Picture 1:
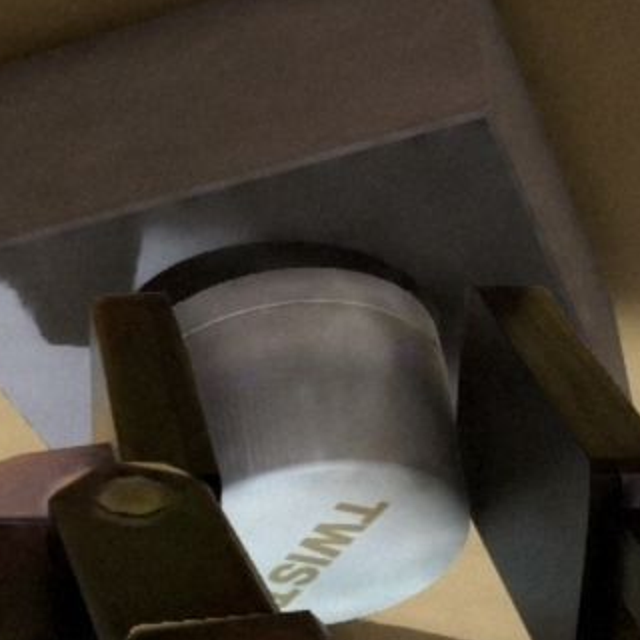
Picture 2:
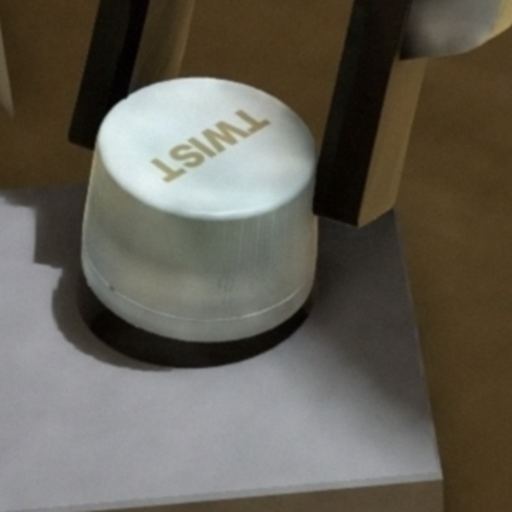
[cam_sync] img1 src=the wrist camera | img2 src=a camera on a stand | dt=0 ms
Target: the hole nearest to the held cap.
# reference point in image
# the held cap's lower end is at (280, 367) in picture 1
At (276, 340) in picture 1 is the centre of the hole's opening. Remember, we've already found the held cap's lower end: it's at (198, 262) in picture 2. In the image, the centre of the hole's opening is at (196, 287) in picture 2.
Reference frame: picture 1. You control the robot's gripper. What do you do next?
Tilt the held cap's tail end 7° left, pivoting on its leading end. Move the held cap 0.1 cm farther from the camera. Then slide it straight in.
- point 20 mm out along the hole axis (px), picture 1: (283, 508)
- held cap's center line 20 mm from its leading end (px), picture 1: (314, 537)
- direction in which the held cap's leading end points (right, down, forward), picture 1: [-0.08, -0.73, 0.68]
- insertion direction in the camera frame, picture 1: [0.04, -0.75, 0.66]
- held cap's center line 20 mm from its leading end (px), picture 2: (209, 153)
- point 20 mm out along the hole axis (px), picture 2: (189, 177)
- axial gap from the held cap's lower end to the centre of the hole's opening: 0.4 cm
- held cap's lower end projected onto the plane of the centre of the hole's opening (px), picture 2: (199, 283)
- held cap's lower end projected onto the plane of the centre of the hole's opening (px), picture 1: (278, 335)
